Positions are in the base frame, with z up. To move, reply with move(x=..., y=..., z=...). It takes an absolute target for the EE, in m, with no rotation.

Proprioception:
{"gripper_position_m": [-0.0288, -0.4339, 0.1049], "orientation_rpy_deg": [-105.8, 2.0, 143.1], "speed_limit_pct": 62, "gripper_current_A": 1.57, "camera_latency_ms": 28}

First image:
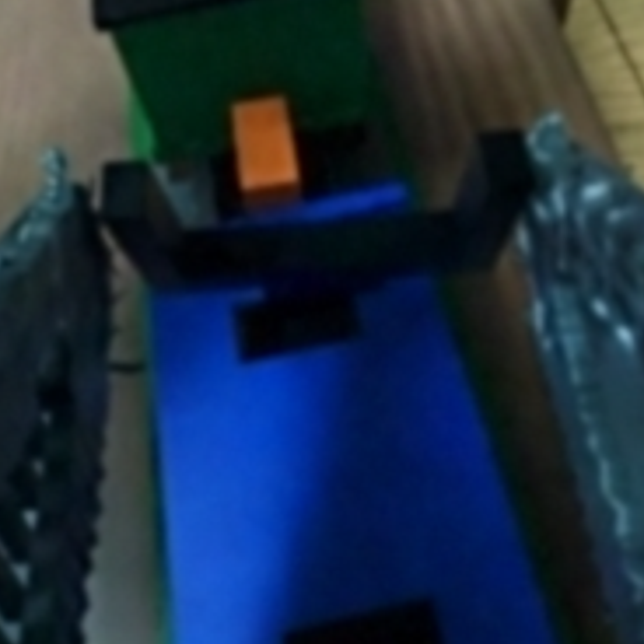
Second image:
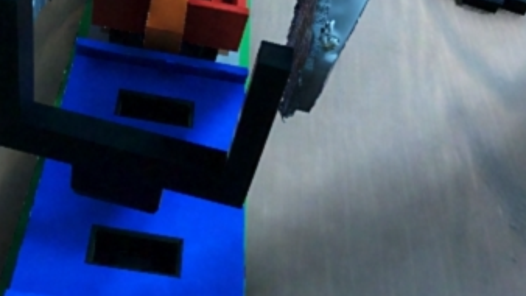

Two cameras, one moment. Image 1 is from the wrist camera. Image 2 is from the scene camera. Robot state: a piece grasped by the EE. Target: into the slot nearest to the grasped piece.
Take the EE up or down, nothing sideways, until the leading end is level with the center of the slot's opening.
move(x=-0.0288, y=-0.4339, z=0.0852)

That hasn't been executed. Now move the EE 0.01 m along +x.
move(x=-0.0188, y=-0.4339, z=0.1049)
